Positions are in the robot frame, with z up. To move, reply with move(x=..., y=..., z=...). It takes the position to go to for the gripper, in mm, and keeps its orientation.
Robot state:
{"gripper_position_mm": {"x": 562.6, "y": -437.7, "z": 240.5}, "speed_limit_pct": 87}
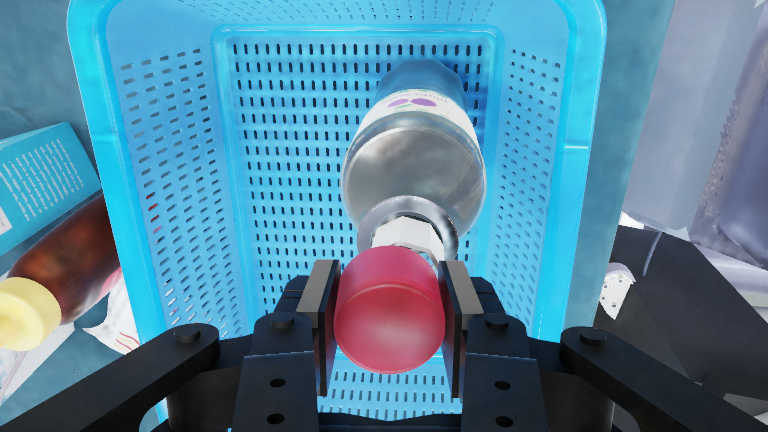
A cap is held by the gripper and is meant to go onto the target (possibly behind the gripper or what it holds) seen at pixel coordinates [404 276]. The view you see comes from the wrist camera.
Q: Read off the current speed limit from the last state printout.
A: 87%
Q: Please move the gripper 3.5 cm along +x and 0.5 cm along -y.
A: move(x=597.6, y=-442.7, z=240.5)
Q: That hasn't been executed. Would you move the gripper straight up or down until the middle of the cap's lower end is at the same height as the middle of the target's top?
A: move(x=562.6, y=-437.7, z=236.1)
